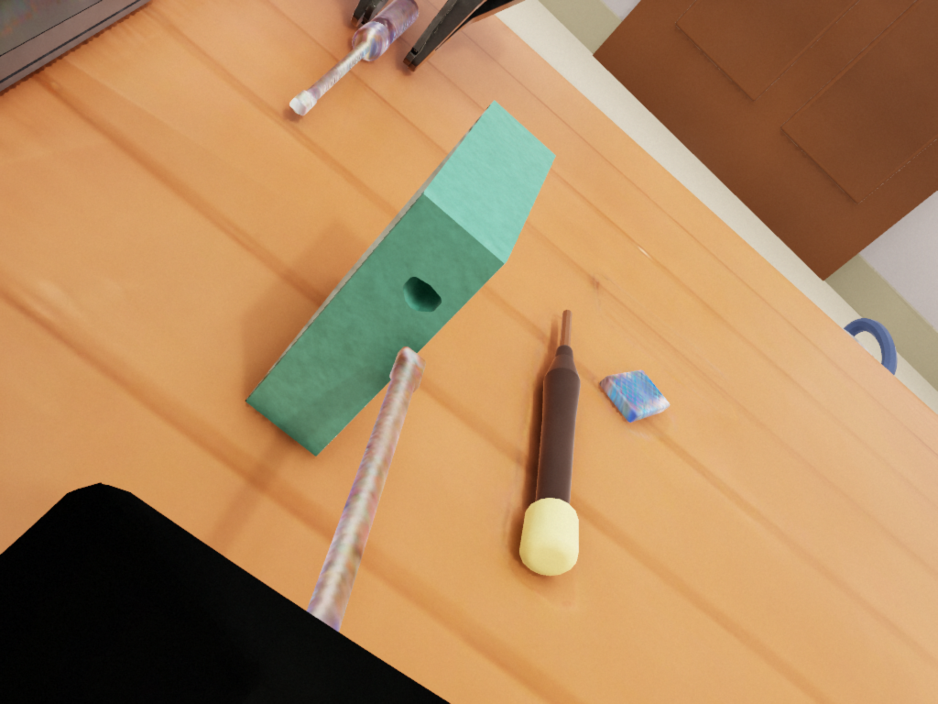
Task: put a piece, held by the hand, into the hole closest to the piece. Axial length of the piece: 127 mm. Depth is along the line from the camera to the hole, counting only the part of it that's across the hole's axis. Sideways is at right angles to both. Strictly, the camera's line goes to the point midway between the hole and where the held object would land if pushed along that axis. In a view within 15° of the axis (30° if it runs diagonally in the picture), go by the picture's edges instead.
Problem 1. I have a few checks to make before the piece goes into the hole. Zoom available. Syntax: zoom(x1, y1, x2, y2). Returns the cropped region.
zoom(290, 250, 510, 470)
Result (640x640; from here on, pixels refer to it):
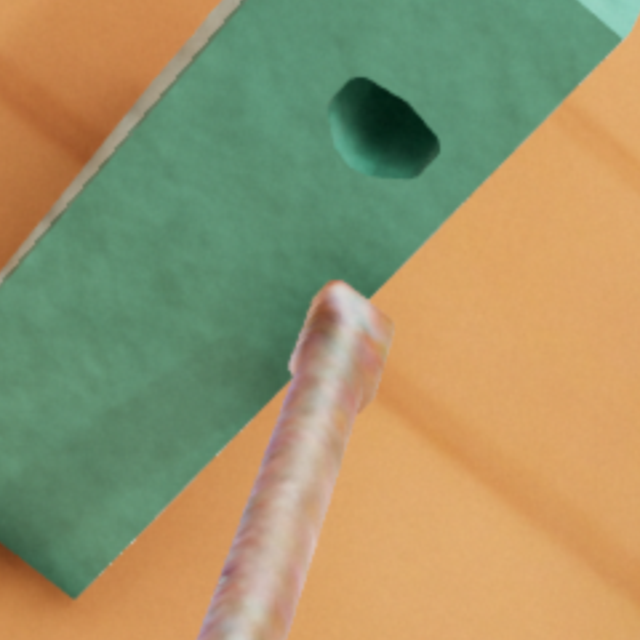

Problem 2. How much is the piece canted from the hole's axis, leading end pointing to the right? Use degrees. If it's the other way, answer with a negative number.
-4

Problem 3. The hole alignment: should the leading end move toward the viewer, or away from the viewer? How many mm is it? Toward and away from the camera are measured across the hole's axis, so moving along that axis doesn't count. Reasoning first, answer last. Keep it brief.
Leading end at [355, 310], hole at [378, 134]
Gap along the axis ≈ 3.7 mm
Pushed straight in, it lands at [371, 281]
Its miss has a component of 130.3 px away from the viewer
Scale that way ≈ 13.8 px/mm
Offset = 130.3 / 13.8 = 9.4 mm
=> toward, 9.4 mm

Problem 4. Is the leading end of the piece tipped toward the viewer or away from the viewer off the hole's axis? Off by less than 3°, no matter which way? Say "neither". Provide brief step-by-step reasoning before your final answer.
If it were straight, the piece would be seen about 35° from end-on
It's seen about 27° from end-on
Its tail end leans 35 - 27 = 8° toward the viewer, so its leading end points away from the viewer
=> away

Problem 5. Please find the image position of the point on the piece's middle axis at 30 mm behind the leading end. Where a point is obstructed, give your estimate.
[271, 561]

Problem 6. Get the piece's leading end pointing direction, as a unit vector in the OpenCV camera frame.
[0.09, -0.42, 0.90]

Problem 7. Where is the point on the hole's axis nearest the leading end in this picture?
[361, 162]
